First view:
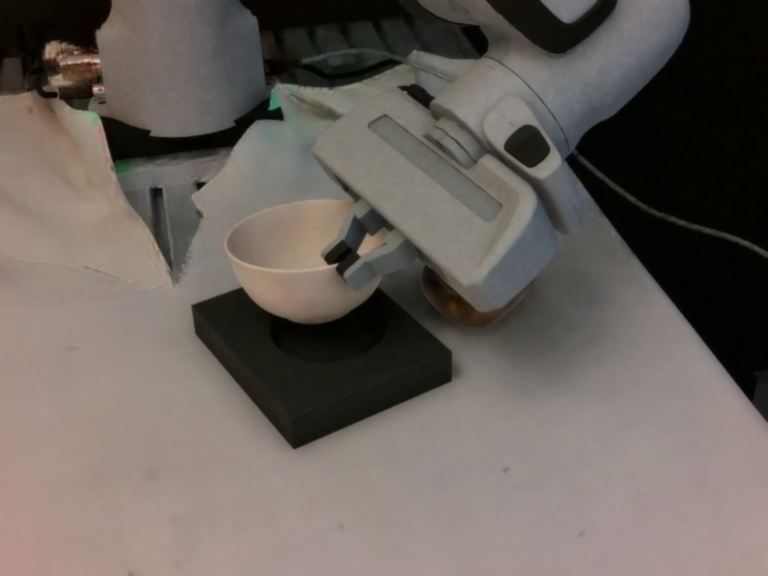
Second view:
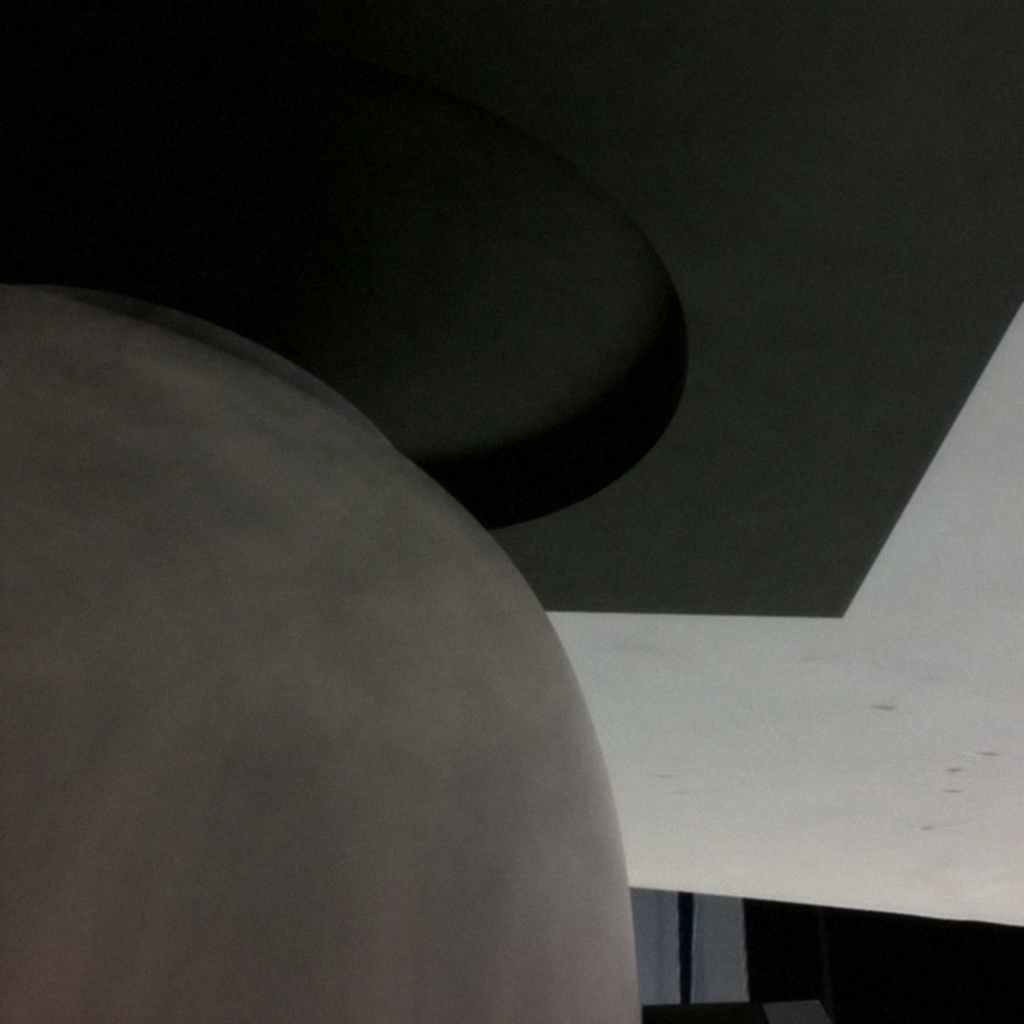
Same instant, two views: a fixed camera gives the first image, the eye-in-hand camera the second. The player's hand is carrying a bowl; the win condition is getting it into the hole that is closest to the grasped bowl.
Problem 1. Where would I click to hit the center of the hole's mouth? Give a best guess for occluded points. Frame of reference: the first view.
(328, 326)
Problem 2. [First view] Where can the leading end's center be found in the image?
(317, 305)
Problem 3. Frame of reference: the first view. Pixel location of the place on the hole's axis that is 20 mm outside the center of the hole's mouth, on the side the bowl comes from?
(326, 303)
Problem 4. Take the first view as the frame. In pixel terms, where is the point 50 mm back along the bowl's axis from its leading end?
(309, 243)
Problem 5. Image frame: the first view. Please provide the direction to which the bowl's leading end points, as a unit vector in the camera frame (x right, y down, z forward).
[0.08, 0.88, 0.46]
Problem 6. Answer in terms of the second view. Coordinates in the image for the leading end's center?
(181, 452)
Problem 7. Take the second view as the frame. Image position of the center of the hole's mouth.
(314, 371)
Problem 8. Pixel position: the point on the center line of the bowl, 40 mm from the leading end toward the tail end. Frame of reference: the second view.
(27, 818)
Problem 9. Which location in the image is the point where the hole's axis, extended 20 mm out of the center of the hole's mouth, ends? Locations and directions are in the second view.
(284, 527)
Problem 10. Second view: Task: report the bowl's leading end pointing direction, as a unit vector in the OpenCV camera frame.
[0.19, -0.86, 0.47]
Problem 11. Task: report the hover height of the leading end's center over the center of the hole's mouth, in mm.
10.6 mm
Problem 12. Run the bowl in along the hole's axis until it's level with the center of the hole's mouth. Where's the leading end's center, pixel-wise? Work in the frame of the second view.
(201, 373)
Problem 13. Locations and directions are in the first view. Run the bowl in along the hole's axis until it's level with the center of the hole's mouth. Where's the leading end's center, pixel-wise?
(318, 317)
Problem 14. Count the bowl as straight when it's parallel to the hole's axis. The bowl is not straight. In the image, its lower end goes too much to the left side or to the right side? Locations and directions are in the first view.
right
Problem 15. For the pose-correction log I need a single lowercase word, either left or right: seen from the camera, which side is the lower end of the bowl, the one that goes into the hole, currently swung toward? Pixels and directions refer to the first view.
right
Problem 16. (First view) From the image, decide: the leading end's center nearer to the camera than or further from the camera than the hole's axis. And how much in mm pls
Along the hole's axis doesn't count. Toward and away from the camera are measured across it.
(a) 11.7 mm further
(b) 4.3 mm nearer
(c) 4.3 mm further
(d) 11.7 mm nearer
a
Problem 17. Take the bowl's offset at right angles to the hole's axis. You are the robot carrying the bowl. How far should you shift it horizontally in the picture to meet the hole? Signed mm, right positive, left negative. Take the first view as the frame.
+6.6 mm
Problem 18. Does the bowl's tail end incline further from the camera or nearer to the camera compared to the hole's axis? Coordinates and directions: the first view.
further
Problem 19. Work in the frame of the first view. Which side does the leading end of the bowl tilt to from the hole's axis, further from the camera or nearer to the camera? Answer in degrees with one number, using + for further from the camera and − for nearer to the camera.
-7.3
